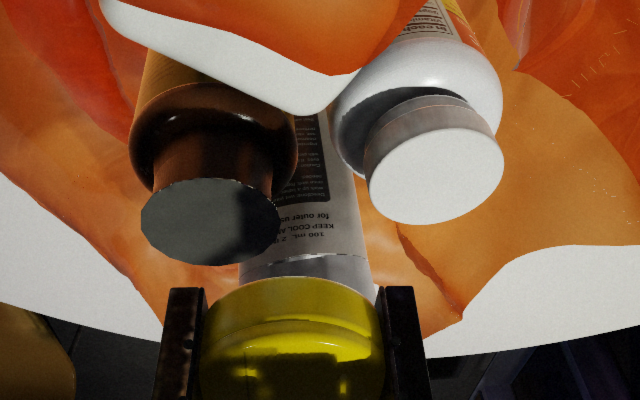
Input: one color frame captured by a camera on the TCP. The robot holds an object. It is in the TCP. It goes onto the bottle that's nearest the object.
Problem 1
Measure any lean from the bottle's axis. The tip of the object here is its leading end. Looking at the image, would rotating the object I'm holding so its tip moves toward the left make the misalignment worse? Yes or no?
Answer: No
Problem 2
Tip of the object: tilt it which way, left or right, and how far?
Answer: 3° to the left
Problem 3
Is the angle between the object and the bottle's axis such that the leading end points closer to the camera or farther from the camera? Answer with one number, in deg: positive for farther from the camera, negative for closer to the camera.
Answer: 4
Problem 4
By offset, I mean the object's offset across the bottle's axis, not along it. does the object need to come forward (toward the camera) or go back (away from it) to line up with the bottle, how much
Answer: back, 2.7 mm
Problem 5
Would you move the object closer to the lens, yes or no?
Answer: No
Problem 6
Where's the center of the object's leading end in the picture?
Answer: [292, 330]
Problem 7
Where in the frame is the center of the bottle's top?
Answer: [211, 226]
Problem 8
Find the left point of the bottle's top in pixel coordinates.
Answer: [140, 227]
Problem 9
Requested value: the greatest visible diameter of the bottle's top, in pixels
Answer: 140 px
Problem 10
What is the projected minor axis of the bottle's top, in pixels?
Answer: 87 px
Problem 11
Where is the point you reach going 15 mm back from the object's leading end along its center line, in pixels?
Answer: [292, 393]
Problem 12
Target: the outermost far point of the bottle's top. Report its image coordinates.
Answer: [215, 266]
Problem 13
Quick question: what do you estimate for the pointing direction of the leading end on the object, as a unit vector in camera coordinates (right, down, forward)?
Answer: [-0.05, -0.69, 0.72]
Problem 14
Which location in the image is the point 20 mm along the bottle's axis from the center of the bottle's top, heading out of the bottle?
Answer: [208, 290]
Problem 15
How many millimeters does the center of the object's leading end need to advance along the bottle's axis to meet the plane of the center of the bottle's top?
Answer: 33.3 mm
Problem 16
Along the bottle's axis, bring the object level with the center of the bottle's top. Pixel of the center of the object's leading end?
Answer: [284, 218]
